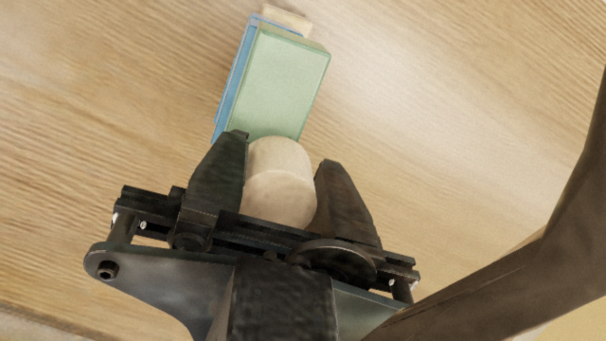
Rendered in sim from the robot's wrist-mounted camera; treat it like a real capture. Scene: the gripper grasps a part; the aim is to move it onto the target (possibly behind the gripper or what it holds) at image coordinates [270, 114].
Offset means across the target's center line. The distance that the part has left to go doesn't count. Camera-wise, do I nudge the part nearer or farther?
nearer
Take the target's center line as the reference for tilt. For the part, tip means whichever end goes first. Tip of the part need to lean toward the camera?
No
